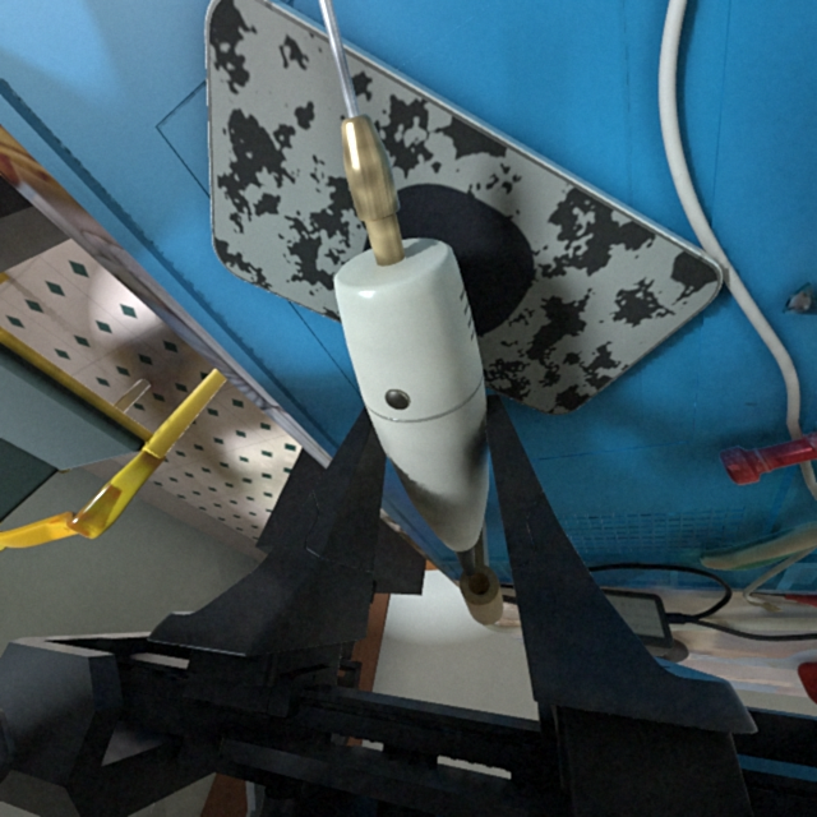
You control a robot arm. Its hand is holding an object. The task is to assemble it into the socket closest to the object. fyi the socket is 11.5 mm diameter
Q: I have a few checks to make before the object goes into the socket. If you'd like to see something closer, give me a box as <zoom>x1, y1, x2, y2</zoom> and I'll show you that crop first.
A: <zoom>410, 490, 540, 620</zoom>
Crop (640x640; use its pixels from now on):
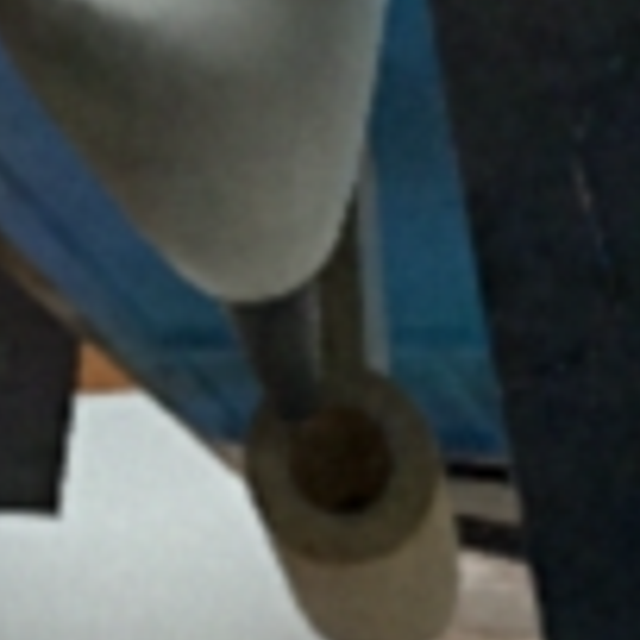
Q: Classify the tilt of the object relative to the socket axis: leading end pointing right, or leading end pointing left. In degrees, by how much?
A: left, 2 degrees
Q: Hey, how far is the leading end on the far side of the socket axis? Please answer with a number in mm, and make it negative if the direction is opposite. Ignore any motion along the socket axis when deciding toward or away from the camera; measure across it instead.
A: 7
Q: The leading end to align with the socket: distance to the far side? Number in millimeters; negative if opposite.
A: -7
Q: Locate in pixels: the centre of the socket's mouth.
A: [338, 459]
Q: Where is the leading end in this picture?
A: [293, 393]
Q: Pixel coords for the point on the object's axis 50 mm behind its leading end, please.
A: [234, 162]
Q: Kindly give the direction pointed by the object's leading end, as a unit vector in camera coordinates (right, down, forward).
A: [0.22, 0.72, 0.65]
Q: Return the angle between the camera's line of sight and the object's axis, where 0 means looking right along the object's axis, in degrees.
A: 23 degrees
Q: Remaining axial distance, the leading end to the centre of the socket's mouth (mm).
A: 2 mm
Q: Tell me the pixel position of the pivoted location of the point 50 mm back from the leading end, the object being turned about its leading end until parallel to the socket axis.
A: [222, 187]
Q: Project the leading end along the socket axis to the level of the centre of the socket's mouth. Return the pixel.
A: [295, 401]
